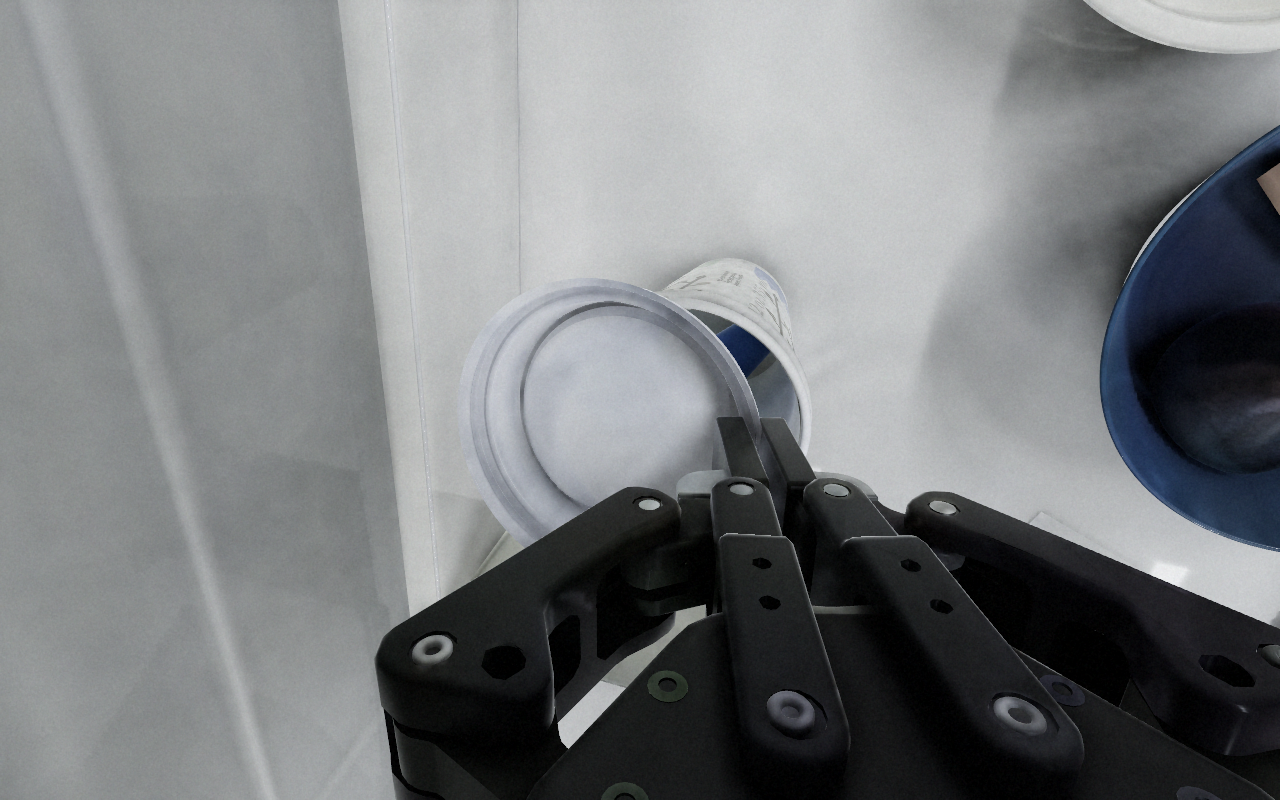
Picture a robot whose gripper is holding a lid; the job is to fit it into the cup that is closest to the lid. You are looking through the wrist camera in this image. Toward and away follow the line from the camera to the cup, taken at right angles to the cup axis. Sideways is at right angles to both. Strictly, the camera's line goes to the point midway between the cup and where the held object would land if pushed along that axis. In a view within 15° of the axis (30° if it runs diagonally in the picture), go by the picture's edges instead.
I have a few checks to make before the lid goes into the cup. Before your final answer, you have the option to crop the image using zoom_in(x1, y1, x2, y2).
zoom_in(300, 10, 890, 600)
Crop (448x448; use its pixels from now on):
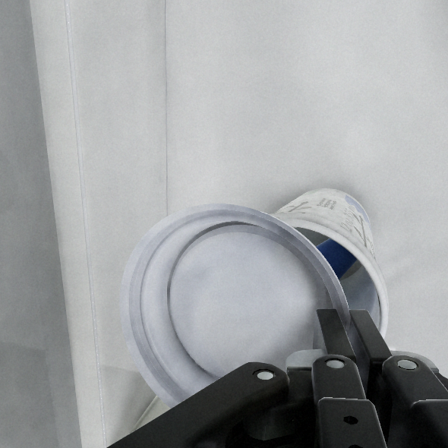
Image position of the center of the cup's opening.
(289, 311)
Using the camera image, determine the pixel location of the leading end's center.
(246, 311)
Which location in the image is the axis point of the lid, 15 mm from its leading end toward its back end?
(232, 325)
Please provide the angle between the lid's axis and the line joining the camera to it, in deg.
29.5
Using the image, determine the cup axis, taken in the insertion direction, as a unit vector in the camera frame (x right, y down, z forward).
[0.26, -0.42, 0.87]
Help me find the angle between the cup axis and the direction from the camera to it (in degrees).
29.5
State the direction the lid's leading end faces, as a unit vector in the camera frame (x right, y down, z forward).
[0.34, -0.30, 0.89]
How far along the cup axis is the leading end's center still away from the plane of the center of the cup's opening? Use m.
0.035 m
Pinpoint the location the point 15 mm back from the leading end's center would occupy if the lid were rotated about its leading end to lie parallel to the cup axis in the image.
(235, 329)
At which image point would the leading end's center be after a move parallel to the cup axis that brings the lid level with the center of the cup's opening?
(268, 277)
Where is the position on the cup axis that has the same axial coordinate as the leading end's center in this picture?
(272, 349)
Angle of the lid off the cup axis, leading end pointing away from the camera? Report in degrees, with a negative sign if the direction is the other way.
+3.9
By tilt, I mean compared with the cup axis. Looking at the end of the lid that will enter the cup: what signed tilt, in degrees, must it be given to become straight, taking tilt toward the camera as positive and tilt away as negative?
3.9°
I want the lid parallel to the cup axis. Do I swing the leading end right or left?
left
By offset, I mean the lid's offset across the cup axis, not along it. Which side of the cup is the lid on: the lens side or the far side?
the lens side
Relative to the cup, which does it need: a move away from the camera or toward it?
away
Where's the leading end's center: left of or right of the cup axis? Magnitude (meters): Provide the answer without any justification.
0.016 m left
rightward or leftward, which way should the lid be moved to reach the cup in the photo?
rightward
